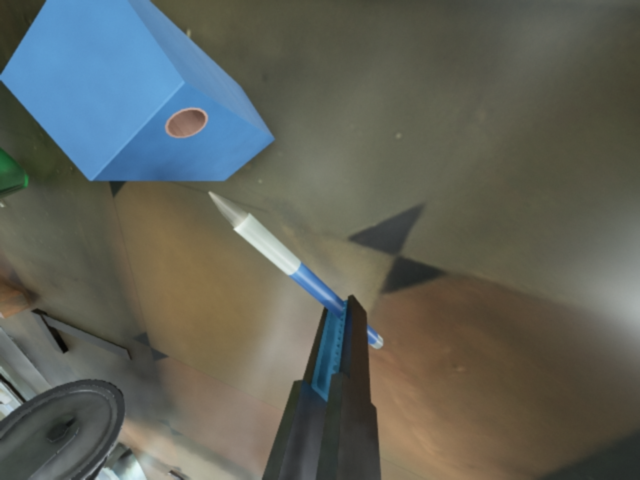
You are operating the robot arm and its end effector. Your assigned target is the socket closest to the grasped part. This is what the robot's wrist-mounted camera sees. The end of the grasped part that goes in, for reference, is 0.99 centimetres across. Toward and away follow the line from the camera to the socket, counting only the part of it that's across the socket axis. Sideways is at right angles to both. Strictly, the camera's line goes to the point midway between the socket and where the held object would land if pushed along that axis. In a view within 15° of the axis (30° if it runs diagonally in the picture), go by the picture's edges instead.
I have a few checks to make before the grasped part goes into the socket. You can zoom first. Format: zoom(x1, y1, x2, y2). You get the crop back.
zoom(70, 0, 330, 260)
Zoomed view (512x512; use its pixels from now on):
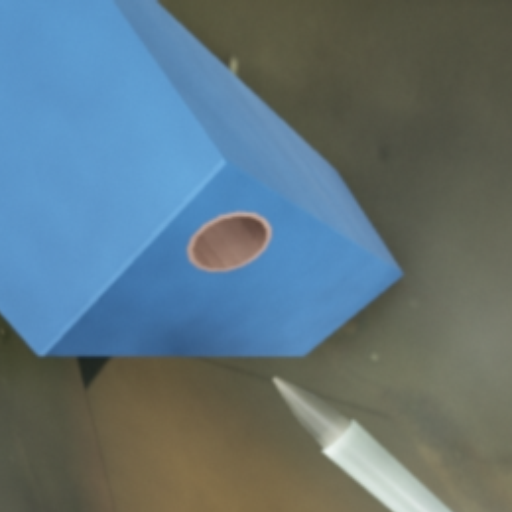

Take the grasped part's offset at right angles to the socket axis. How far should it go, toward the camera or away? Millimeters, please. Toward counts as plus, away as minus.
-1.9 mm

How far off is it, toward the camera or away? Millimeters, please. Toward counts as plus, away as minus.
+1.9 mm

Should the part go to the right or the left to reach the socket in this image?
The right

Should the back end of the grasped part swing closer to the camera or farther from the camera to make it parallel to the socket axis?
closer

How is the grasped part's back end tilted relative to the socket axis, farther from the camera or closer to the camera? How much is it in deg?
14.2° farther

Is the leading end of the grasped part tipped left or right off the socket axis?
left

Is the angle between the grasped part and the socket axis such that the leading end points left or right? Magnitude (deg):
11.4° left

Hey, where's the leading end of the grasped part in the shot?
(274, 378)

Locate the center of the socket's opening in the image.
(231, 243)

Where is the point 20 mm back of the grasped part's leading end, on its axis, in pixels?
(348, 444)

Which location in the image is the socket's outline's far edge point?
(243, 262)

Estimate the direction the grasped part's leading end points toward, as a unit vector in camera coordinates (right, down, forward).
[-0.61, -0.66, -0.45]

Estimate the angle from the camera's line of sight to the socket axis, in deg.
60.1

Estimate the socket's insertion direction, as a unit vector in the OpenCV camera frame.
[-0.55, -0.81, -0.18]

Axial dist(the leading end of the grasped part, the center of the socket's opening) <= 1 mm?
no

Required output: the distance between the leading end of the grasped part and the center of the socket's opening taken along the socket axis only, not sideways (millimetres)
27.1

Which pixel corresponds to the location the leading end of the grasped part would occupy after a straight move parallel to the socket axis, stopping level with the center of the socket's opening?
(183, 259)

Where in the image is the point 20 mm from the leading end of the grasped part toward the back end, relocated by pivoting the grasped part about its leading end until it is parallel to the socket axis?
(334, 456)

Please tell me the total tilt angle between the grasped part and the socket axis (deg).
18.2
